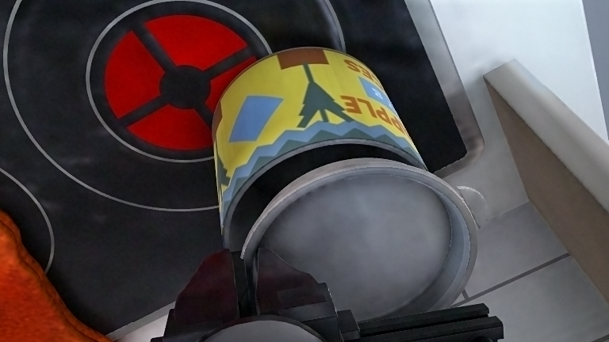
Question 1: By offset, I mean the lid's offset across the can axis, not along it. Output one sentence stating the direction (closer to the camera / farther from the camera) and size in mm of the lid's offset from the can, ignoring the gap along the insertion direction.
The lid is 2.5 mm farther from the camera.
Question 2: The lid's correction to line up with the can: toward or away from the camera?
Toward
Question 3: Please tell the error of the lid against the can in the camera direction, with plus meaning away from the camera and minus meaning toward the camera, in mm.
+2.5 mm
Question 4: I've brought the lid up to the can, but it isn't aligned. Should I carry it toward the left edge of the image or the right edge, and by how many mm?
The left edge, 4.0 mm
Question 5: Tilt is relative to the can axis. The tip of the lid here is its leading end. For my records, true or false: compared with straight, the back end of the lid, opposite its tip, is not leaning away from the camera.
True
